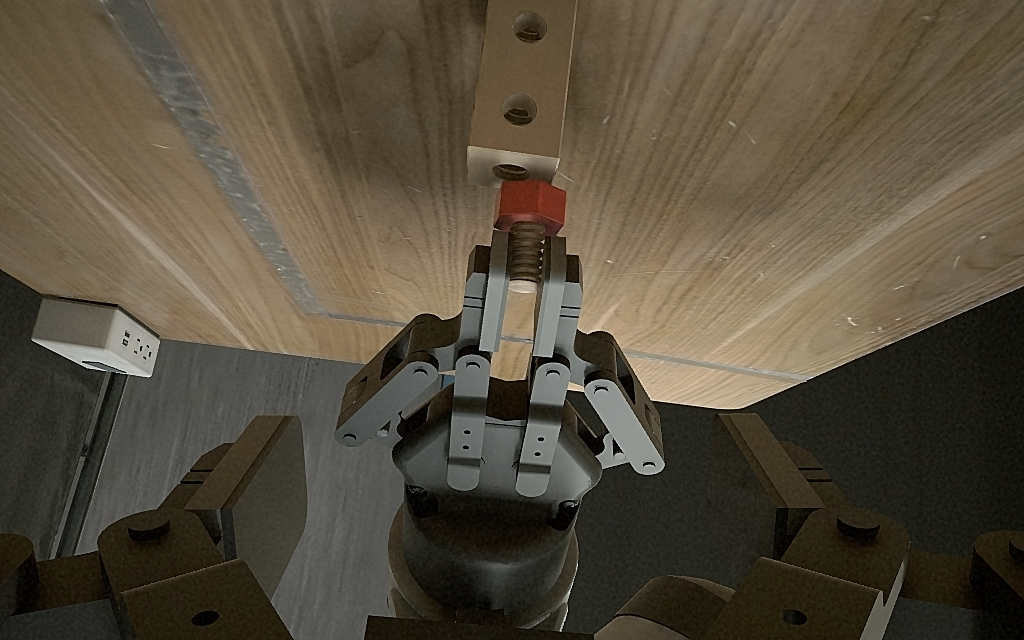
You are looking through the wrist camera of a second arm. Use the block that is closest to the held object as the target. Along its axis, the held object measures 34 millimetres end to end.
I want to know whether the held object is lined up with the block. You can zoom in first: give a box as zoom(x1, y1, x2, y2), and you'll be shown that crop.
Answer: zoom(400, 80, 670, 350)
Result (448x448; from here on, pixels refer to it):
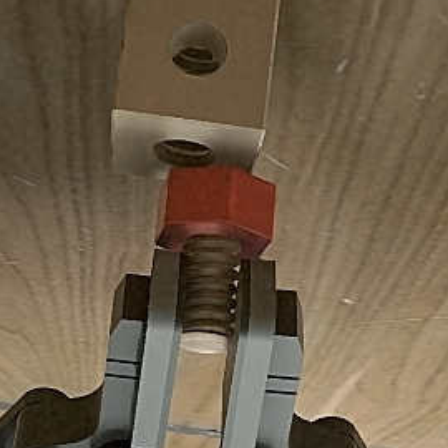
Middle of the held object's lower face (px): (217, 187)
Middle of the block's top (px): (183, 154)
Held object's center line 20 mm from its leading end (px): (209, 280)
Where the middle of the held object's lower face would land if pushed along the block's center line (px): (219, 168)
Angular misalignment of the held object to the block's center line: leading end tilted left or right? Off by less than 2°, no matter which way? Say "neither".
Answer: neither
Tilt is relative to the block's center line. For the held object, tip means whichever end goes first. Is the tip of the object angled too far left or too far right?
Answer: Too far left
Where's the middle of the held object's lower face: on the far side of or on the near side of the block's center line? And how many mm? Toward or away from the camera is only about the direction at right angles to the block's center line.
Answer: 5 mm to the far side
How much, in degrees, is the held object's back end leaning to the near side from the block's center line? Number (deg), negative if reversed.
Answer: -1
